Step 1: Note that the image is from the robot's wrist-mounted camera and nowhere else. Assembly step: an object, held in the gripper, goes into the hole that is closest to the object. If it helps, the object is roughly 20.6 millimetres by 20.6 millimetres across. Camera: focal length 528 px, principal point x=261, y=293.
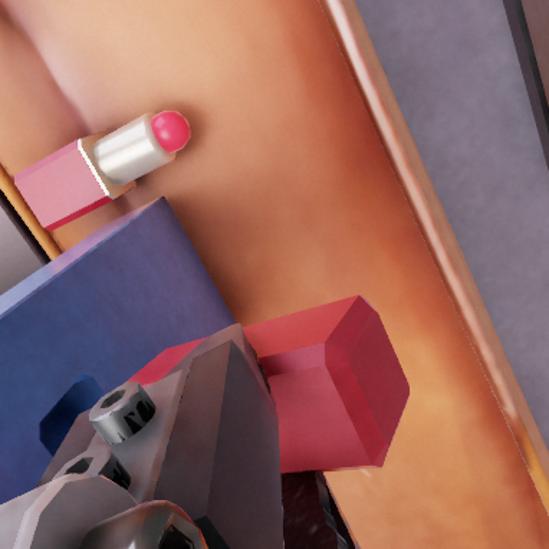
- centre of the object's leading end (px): x=166, y=413
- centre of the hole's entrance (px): x=90, y=435
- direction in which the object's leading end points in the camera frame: [-0.79, 0.25, 0.56]
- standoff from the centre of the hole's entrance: 20 mm
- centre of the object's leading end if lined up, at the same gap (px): x=167, y=411
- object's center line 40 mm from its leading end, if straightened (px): x=355, y=352
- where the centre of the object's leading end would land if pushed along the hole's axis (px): x=88, y=438
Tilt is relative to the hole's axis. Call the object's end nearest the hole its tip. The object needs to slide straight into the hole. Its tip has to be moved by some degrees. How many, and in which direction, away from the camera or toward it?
12 degrees, toward the camera.
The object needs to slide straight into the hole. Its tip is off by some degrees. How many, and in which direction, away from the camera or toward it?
12 degrees, away from the camera.
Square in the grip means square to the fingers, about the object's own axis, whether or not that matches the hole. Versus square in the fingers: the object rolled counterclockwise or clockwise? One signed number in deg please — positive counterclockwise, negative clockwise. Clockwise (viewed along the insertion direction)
-7
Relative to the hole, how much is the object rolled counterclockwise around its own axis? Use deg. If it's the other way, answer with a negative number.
-7
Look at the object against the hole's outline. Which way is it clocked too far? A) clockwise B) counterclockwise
A
